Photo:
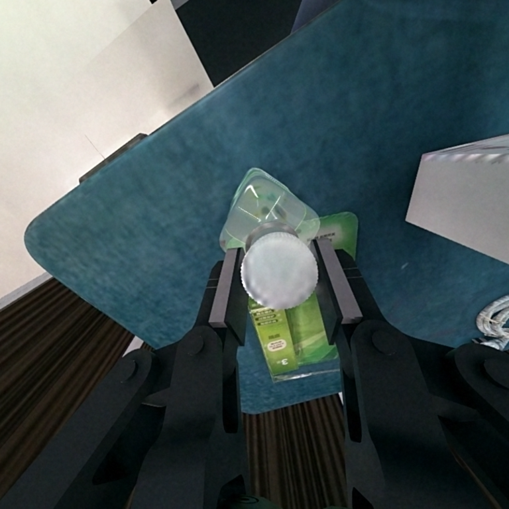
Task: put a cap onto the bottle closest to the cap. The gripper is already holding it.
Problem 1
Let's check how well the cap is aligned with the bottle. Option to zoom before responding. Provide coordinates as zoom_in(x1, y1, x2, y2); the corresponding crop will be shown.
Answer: zoom_in(210, 200, 330, 320)
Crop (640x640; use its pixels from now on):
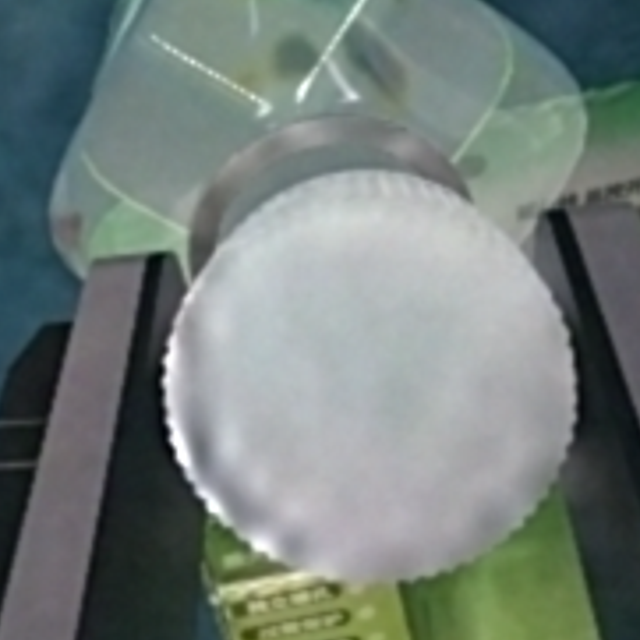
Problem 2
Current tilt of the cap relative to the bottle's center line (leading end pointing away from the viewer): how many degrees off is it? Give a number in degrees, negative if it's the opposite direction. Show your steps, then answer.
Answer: If it were straight, the cap would be seen about 34° from end-on
It's seen about 16° from end-on
Its back end leans 34 - 16 = 18° toward the viewer, so its leading end points away from the viewer
Final answer: 18
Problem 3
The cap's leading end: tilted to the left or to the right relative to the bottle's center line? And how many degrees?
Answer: 4 deg right
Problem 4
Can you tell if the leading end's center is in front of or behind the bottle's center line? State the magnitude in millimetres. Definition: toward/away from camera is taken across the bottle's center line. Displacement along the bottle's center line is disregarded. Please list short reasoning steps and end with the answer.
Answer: Leading end at (364, 339), bottle at (333, 257)
Gap along the axis ≈ 16.3 mm
Pushed straight on, it lands at (341, 258)
Its miss has a component of 3.2 px away from the viewer
Scale that way ≈ 7.98 px/mm
Offset = 3.2 / 7.98 = 0.4 mm
Final answer: 0.4 mm behind
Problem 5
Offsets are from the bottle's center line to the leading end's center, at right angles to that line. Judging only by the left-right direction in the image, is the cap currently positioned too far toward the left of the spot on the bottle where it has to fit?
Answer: No
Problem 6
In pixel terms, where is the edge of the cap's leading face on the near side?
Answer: (324, 175)
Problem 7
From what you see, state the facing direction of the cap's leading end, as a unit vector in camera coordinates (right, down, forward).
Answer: [0.13, -0.23, 0.96]
